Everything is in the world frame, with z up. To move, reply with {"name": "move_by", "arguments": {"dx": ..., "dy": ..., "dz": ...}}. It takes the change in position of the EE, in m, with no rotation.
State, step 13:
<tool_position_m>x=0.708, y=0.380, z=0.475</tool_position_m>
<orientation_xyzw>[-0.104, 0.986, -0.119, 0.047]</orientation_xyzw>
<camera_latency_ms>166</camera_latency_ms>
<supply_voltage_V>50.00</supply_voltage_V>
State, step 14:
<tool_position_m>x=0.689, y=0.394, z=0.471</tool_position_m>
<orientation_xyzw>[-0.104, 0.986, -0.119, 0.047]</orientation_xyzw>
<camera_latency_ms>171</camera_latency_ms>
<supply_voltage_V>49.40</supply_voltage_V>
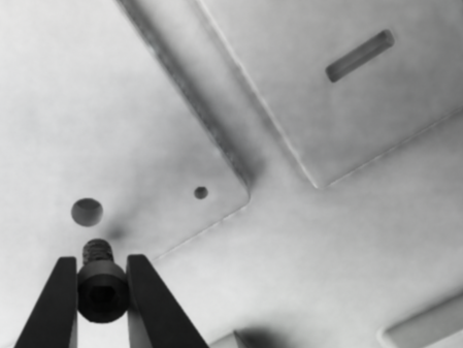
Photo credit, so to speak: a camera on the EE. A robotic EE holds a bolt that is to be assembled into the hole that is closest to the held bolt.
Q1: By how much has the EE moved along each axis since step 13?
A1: x=-0.019, y=0.014, z=-0.004
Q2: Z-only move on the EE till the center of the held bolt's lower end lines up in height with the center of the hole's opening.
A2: {"name": "move_by", "arguments": {"dx": 0.000, "dy": 0.000, "dz": -0.006}}
